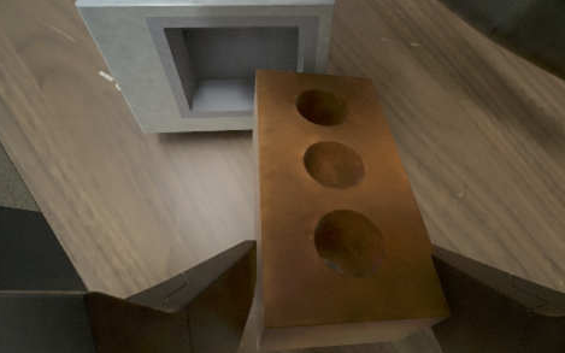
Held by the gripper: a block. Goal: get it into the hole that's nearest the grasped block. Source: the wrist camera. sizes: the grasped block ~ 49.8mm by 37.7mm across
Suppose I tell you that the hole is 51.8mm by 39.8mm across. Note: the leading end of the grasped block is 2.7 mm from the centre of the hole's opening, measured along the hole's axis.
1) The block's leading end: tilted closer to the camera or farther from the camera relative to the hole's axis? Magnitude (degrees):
0.7° farther
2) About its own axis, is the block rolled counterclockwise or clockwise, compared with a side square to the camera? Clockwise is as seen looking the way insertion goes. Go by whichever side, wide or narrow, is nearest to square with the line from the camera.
clockwise
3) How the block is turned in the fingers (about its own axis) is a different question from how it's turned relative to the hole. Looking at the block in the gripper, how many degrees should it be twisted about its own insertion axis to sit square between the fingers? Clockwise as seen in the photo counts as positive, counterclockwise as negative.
-11.3°
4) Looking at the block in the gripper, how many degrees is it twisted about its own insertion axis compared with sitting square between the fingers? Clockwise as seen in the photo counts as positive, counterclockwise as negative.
11.3°
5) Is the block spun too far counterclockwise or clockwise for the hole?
Clockwise
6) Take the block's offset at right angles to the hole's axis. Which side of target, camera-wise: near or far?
Far.
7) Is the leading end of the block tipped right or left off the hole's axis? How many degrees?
0.7° left
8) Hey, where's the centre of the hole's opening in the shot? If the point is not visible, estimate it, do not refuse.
(241,73)
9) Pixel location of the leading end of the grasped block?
(307,108)
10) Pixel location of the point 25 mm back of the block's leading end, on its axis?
(314,148)
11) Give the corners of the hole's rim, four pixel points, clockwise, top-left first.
(162,27), (305,25), (300,108), (190,112)
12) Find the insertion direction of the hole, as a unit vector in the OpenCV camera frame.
[-0.08, -0.83, 0.55]
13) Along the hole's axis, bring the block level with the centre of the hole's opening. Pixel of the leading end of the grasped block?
(307,104)
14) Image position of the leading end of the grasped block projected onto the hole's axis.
(241,78)
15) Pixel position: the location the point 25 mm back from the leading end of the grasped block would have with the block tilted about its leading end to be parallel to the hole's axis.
(313,148)
